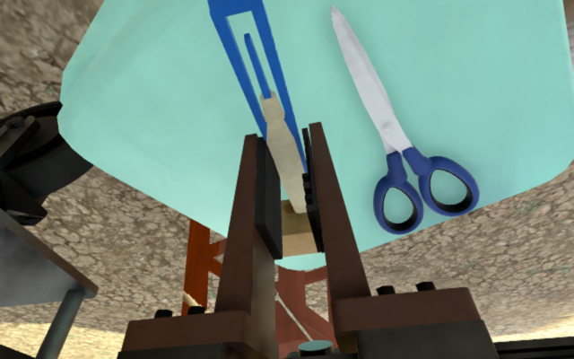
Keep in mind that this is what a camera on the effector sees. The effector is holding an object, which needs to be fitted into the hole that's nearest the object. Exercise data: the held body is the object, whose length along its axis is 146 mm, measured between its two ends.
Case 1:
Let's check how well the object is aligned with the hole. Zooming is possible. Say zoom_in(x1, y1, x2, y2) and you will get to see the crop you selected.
zoom_in(250, 150, 350, 250)
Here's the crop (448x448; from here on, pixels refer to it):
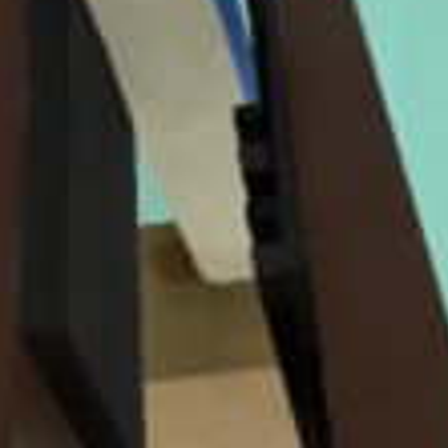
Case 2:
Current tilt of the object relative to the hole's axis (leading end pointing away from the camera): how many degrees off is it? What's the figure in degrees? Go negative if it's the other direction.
5
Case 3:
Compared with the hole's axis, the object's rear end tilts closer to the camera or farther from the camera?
closer
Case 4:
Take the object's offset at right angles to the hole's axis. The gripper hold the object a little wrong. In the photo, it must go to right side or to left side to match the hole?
Left side
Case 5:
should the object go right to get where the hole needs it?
no
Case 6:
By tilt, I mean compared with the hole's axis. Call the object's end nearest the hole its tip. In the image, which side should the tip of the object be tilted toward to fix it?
Left
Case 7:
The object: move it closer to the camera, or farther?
Farther
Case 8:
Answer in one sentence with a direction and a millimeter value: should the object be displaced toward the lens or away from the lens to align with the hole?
It should be displaced 3.3 mm away from the lens.
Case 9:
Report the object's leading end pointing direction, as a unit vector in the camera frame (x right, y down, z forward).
[0.18, 0.43, 0.88]
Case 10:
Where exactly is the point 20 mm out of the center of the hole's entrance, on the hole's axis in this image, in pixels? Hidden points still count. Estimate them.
x=189, y=182
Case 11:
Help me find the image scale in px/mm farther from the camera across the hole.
7.0
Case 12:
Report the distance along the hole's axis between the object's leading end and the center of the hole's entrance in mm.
2.6 mm
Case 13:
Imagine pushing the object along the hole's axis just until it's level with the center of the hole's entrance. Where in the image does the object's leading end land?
x=253, y=274
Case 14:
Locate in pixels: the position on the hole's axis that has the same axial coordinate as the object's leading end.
x=200, y=248
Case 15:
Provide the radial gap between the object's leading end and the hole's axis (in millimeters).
7.2 mm
